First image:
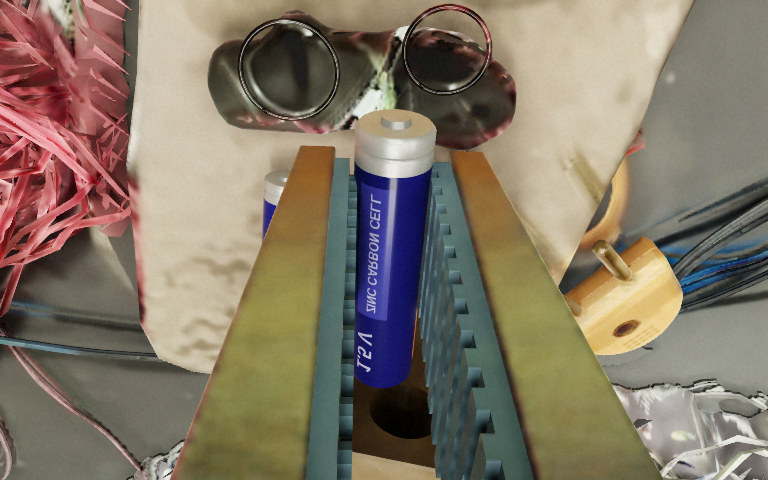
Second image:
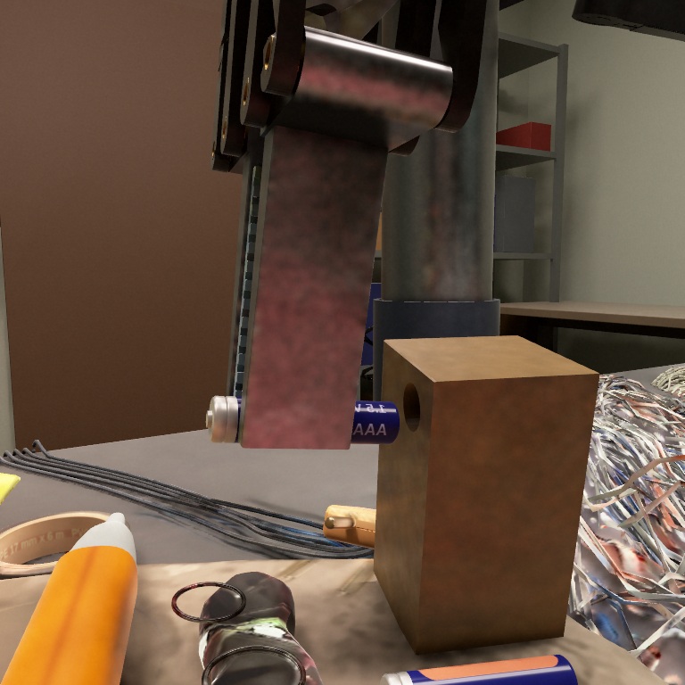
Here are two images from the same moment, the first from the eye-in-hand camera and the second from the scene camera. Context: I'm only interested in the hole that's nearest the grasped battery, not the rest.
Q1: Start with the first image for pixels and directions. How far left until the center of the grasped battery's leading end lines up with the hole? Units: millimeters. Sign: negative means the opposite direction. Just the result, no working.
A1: -5.5
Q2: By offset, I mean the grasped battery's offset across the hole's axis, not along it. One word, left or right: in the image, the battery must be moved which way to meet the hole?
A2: right
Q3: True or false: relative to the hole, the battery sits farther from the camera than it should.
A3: True
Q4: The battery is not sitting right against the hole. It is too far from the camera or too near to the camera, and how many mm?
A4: Too far from the camera, by 1.5 mm.
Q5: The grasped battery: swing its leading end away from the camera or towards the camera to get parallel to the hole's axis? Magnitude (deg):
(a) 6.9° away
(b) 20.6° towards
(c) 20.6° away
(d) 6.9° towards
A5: d
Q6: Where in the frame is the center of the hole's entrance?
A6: (405, 410)
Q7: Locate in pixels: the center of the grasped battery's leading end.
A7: (380, 366)
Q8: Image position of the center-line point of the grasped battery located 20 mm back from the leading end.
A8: (386, 271)
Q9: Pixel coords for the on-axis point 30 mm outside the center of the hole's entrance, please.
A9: (438, 259)
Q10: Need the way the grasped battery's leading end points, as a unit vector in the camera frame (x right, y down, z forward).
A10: [-0.05, 0.83, 0.56]
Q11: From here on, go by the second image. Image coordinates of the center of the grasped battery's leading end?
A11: (391, 422)
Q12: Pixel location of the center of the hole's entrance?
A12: (411, 407)
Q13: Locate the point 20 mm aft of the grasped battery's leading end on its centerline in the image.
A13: (313, 421)
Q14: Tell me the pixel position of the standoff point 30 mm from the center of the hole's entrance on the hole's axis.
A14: (294, 414)
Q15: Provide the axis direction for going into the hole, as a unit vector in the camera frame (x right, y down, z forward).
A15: [0.97, -0.03, 0.23]
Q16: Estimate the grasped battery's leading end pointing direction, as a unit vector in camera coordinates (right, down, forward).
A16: [0.94, 0.06, 0.33]
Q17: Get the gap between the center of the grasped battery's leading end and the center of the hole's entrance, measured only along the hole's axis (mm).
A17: 6.9 mm
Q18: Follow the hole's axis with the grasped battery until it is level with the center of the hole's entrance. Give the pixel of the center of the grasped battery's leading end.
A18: (418, 421)
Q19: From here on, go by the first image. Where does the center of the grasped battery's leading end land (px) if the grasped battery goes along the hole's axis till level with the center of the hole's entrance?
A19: (375, 397)
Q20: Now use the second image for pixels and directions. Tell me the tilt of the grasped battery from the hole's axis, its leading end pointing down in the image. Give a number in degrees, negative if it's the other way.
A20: 4.5
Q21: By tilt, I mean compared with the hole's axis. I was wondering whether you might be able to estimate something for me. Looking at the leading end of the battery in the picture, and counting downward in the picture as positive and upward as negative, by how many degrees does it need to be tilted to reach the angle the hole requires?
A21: -4.5°
